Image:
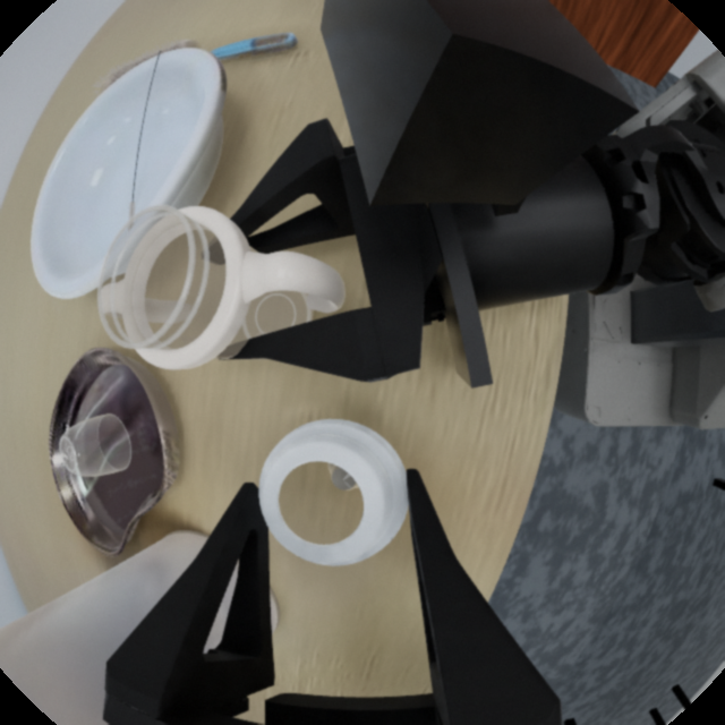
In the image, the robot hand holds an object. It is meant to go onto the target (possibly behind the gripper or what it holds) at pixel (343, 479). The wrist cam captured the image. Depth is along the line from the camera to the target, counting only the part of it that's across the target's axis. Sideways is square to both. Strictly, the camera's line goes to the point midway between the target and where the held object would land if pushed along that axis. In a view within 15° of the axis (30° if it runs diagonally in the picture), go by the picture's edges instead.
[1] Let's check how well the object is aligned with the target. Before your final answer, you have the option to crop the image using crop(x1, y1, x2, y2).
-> crop(250, 370, 450, 570)
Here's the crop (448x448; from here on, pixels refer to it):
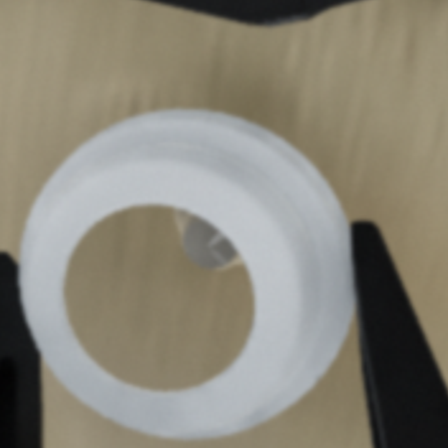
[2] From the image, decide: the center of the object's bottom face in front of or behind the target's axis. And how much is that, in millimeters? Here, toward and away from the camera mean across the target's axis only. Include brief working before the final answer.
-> Leading end at [188, 273], target at [208, 245]
Gap along the axis ≈ 13.7 mm
Pushed straight on, it lands at [207, 243]
Its miss has a component of 0.8 px toward the viewer
Scale that way ≈ 5.21 px/mm
Offset = 0.8 / 5.21 = 0.2 mm
Final answer: In front, 0.2 mm
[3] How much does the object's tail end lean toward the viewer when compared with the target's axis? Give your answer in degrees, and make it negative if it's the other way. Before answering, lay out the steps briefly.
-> Leading end at [188, 273]
20 mm back along its center line: [160, 297]
If it were straight, that would be at [152, 330]
The difference has a component of 30.1 px toward the viewer
At about 6.44 px/mm, that's 30.1 / 6.44 = 4.7 mm
Its tail end leans asin(4.7 / 20) = 14° that way, so its leading end points away from the viewer
Final answer: 14
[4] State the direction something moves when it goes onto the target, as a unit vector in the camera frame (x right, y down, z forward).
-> [0.15, -0.01, 0.99]
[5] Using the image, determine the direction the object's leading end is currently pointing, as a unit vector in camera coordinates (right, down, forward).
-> [0.10, 0.23, 0.97]
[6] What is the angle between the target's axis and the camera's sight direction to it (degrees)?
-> 24°
